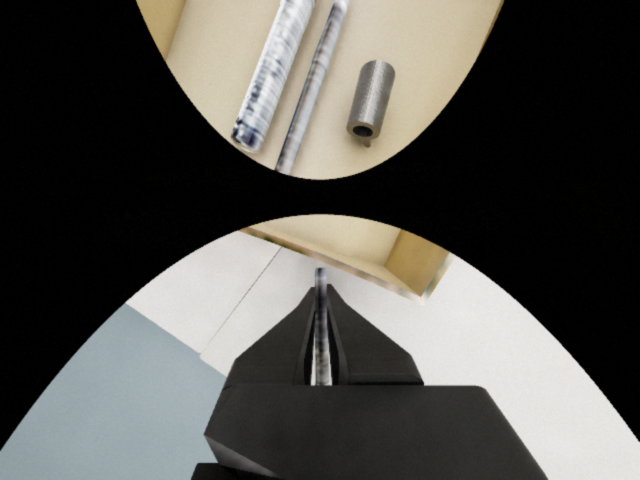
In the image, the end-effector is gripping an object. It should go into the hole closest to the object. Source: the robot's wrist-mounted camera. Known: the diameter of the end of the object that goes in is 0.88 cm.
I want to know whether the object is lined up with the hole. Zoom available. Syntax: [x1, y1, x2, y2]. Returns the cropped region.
[200, 50, 460, 310]
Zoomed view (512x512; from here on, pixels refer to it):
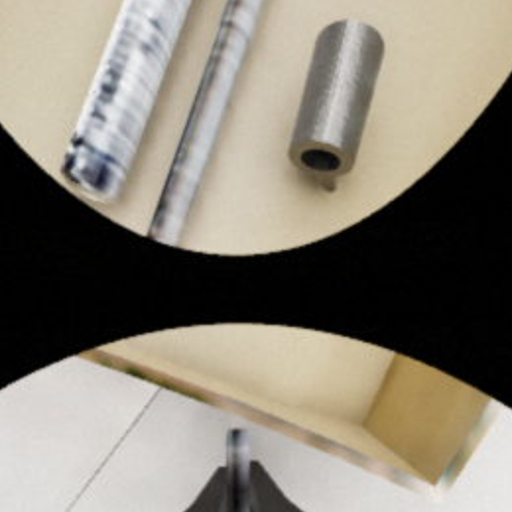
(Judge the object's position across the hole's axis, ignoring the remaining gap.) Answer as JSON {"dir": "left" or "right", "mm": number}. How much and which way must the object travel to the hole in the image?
{"dir": "right", "mm": 4.8}
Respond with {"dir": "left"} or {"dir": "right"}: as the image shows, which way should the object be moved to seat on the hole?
{"dir": "right"}
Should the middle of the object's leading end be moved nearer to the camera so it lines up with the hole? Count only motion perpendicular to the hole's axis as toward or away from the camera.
no
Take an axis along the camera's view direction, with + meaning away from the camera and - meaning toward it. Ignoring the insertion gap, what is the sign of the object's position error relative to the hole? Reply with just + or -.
-
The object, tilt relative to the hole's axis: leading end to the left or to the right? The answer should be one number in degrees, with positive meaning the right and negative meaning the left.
-15
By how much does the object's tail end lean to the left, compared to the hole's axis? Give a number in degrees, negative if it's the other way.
-15
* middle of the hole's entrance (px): [320, 160]
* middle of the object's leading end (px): [237, 428]
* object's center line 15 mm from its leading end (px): [237, 471]
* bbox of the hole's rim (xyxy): [300, 149, 340, 170]
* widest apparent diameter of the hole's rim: 41 px
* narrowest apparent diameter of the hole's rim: 21 px
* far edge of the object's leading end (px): [238, 426]
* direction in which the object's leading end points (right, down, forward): [-0.02, -1.00, -0.02]
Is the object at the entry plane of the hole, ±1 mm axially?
no
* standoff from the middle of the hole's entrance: 95.9 mm
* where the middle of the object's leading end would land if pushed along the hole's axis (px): [309, 145]
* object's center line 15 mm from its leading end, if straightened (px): [226, 469]
